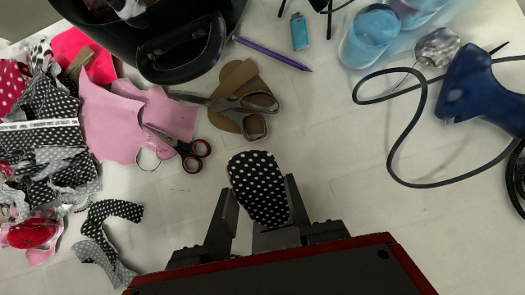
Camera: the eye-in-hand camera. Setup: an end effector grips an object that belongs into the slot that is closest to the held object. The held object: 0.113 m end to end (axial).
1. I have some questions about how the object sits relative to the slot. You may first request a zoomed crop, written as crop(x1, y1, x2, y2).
crop(190, 110, 360, 280)
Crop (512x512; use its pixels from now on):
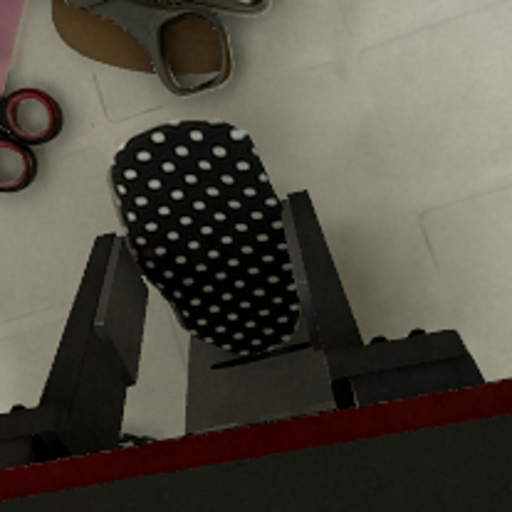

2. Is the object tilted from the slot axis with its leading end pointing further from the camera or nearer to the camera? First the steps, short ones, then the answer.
Leading end at (257, 352)
50 mm back along its center line: (223, 270)
If it were straight, that would be at (213, 260)
The difference has a component of 12.1 px nearer to the camera
At about 1.91 px/mm, that's 12.1 / 1.91 = 6.3 mm
Its rear end leans asin(6.3 / 50) = 7° that way, so its leading end points further from the camera
Answer: Further

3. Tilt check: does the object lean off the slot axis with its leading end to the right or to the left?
Left

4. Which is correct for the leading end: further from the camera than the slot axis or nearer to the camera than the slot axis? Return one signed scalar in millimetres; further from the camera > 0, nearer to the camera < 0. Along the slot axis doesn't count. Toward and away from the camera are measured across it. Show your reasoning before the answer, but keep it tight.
Leading end at (257, 352), slot at (263, 355)
Gap along the axis ≈ 10.2 mm
Pushed straight in, it lands at (265, 369)
Its miss has a component of 12.7 px nearer to the camera
Scale that way ≈ 2.1 px/mm
Offset = 12.7 / 2.1 = 6.0 mm
Answer: -6.0

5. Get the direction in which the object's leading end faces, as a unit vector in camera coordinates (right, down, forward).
[0.27, 0.81, 0.52]

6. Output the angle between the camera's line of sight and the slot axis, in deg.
40

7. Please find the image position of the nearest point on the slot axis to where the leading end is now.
(255, 339)
